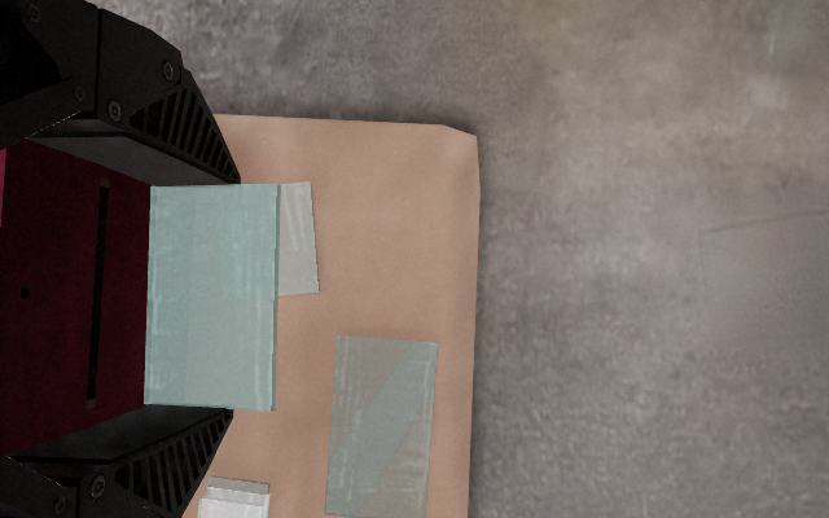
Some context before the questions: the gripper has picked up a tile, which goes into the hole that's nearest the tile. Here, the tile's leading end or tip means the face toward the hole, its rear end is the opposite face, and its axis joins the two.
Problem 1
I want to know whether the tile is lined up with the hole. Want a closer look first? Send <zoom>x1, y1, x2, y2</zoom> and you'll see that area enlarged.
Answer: <zoom>0, 108, 410, 518</zoom>
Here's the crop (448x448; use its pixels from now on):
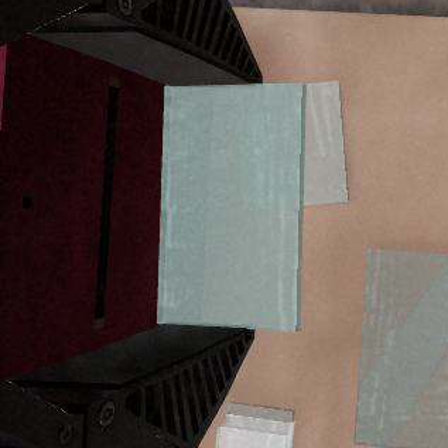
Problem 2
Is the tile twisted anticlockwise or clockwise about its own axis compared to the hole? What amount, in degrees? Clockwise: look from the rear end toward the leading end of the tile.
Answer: 1° anticlockwise
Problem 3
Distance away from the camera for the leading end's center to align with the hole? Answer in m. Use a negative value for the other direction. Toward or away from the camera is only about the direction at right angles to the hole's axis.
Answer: 0.0056
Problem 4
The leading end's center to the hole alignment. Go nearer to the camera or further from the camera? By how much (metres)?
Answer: 0.0056 m further
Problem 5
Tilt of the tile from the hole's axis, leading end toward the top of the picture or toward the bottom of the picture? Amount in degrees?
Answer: 1° down
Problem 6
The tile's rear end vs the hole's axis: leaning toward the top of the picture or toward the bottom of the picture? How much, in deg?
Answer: 1° up
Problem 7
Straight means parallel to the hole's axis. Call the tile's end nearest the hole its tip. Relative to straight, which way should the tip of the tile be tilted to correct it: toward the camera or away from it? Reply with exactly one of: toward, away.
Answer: toward
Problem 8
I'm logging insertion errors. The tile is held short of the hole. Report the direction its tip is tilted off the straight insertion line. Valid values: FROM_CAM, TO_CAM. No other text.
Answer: FROM_CAM
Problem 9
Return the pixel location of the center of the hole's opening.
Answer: (106,201)
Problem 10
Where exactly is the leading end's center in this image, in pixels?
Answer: (163,203)
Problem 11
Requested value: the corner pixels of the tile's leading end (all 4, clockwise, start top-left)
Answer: (164,85), (170,87), (163,321), (156,323)
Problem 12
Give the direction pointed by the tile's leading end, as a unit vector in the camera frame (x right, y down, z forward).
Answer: [-0.98, -0.01, 0.19]
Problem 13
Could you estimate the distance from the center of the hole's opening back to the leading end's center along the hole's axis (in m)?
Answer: 0.0222
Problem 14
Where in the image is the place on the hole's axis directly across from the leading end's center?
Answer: (173,204)
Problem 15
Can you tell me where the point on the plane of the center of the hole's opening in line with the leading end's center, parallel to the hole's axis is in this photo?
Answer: (95,200)
